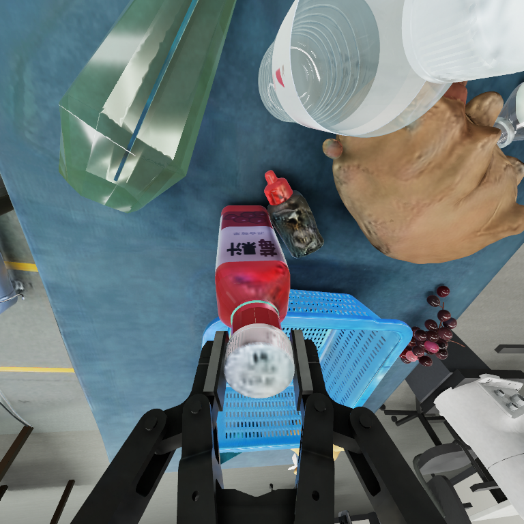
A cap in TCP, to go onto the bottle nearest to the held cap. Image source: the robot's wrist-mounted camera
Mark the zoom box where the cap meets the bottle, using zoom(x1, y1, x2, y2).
zoom(210, 290, 310, 390)
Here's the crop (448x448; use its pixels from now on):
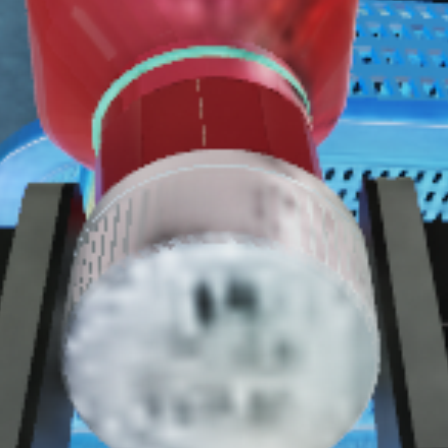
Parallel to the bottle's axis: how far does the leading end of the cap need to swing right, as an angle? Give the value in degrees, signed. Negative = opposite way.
-5
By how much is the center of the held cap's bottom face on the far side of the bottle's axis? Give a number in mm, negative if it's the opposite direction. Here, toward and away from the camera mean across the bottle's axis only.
-2.2
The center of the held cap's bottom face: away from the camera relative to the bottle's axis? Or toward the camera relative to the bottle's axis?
toward
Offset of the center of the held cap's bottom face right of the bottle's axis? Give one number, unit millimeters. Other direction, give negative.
0.4
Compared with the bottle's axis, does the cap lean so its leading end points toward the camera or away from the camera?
away
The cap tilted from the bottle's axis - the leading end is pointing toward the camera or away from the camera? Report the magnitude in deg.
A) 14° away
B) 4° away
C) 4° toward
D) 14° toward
A
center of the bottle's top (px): (213, 227)
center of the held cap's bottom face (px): (221, 274)
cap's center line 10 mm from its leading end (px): (220, 328)
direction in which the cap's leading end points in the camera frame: [0.00, -0.34, 0.94]
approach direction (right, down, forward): [-0.11, -0.54, 0.83]
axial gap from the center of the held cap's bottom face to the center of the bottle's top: 9.5 mm
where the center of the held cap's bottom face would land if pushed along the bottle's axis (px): (214, 217)
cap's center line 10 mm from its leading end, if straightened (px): (228, 341)
